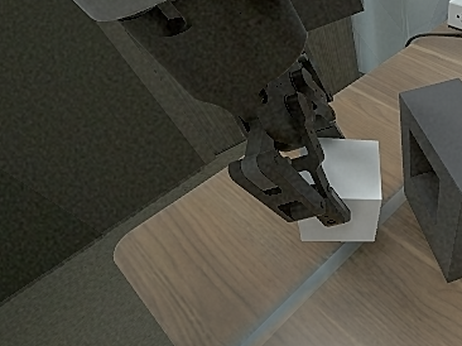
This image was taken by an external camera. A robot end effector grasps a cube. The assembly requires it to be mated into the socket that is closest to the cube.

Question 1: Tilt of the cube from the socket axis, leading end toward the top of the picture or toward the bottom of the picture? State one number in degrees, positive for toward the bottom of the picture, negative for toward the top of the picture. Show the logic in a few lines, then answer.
Leading end at (376, 192)
30 mm back along its center line: (343, 191)
If it were straight, that would be at (344, 202)
The difference has a component of 10.8 px toward the top of the picture
At about 1.12 px/mm, that's 10.8 / 1.12 = 9.6 mm
Its back end leans asin(9.6 / 30) = 19° that way, so its leading end points toward the bottom of the picture
Answer: 19
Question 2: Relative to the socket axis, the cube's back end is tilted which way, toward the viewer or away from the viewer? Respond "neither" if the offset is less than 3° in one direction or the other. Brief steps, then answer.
If it were straight, the cube would be seen about 84° from end-on
It's seen about 84° from end-on
Its back end leans 84 - 84 = 0°
Answer: neither
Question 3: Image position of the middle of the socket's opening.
(422, 178)
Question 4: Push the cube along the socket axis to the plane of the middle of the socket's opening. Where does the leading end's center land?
(420, 178)
